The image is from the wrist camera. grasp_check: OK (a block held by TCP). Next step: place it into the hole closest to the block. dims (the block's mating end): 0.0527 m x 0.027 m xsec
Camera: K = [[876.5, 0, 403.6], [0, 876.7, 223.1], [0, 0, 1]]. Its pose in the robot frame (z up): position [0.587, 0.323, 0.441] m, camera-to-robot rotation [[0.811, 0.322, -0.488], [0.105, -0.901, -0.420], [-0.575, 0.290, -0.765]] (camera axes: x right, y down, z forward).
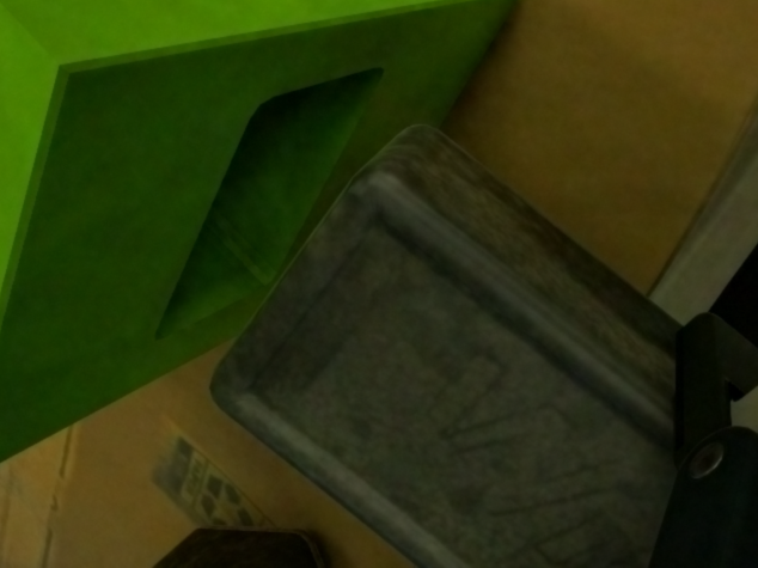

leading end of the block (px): [305, 247]
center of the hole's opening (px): [265, 209]
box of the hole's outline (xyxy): [150, 64, 388, 344]
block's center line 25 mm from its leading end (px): [426, 344]
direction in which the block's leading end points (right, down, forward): [-0.78, -0.63, -0.02]
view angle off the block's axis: 87 degrees
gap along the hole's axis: 11.0 mm
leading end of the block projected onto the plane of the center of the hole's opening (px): [261, 202]
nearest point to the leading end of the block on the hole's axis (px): [308, 253]
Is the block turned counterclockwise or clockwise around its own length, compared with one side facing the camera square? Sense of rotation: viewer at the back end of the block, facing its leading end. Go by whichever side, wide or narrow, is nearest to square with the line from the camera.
counterclockwise
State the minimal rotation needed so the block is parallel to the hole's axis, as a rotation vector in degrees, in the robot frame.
[-7, -15, 6]
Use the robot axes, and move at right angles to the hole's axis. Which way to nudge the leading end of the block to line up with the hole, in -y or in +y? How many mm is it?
2.3 mm -y
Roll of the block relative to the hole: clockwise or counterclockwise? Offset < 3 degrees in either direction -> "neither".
clockwise
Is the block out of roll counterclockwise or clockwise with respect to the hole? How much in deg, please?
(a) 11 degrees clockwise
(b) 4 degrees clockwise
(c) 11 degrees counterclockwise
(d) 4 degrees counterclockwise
a
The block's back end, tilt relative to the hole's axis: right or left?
right
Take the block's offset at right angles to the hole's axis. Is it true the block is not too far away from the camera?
Yes
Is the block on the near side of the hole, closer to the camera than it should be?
Yes
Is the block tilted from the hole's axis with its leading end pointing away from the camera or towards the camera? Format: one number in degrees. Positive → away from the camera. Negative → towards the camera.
-16
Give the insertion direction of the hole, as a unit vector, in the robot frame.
[-0.91, 0.42, 0.00]
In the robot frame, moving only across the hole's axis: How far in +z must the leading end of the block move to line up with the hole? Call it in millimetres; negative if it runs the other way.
-2.3
